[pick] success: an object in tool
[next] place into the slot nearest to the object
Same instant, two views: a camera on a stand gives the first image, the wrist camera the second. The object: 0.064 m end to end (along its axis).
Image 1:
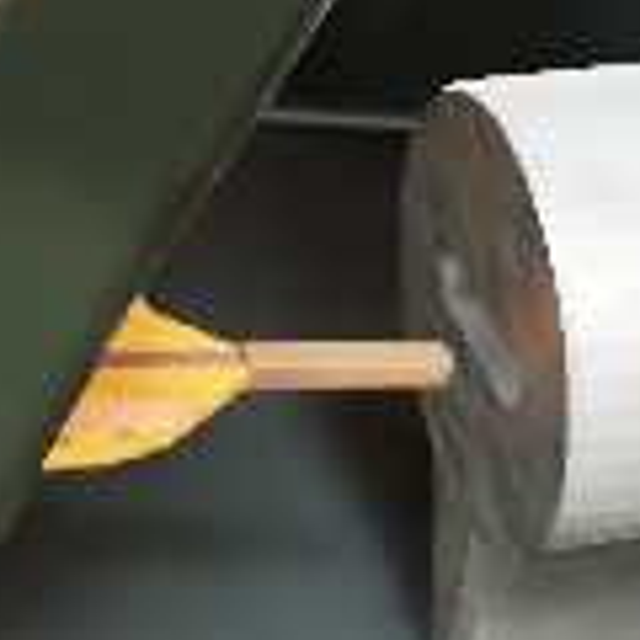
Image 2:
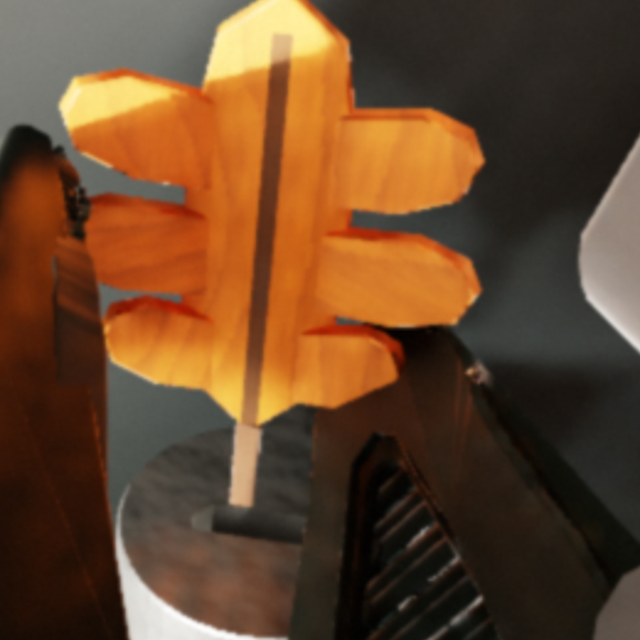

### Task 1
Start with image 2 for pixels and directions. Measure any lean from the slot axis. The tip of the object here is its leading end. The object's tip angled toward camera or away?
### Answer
away
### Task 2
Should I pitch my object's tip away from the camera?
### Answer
No.
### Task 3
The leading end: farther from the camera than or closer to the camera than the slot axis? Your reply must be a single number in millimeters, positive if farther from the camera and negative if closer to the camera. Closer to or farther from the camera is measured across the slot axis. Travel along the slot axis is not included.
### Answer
0
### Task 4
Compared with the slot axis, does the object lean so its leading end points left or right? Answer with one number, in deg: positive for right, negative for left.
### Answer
1
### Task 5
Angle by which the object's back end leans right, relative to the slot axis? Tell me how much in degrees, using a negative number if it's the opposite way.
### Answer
-1
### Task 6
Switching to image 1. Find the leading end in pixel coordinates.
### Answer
(446, 363)
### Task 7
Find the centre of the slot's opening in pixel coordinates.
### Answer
(478, 329)
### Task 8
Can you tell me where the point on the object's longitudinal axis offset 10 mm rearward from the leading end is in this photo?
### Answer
(288, 365)
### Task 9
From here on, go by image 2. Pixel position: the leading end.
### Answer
(242, 499)
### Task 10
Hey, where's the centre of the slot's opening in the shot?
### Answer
(263, 525)
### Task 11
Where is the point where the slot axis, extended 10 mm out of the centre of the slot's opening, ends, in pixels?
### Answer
(272, 453)
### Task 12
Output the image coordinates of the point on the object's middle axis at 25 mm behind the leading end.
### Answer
(257, 335)
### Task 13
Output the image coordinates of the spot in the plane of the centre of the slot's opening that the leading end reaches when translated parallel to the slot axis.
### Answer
(240, 520)
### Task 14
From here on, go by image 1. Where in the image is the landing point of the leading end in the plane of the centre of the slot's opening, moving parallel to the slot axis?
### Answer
(491, 356)
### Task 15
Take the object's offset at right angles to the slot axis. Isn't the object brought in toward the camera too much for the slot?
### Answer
Yes
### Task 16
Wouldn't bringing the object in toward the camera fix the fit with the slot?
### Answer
No
